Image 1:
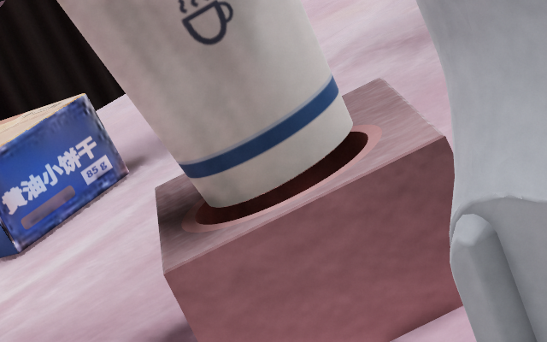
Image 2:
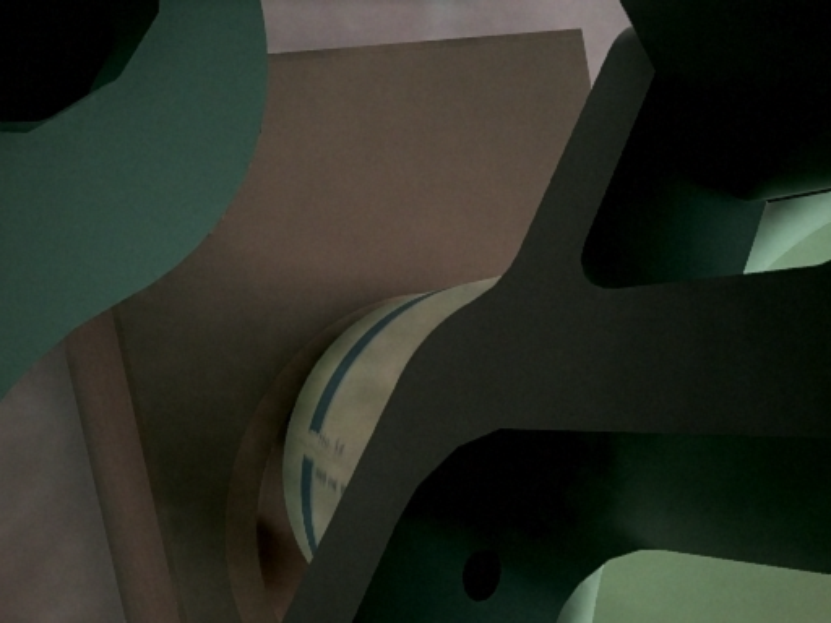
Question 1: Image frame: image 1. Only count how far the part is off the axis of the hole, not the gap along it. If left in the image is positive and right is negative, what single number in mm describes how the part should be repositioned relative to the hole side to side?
+1.7 mm

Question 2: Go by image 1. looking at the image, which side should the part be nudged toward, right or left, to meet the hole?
left

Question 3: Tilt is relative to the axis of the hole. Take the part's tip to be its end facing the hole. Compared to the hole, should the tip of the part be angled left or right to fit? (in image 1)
Left.

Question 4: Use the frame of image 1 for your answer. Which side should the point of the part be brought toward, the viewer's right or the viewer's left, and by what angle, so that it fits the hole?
The viewer's left, 3.6°

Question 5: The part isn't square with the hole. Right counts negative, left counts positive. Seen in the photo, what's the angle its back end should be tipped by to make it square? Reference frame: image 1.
-3.6°

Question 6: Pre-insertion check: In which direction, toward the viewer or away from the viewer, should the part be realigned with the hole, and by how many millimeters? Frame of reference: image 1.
Toward the viewer, 8.0 mm

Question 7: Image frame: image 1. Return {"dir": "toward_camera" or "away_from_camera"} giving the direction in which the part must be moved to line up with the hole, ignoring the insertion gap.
{"dir": "toward_camera"}
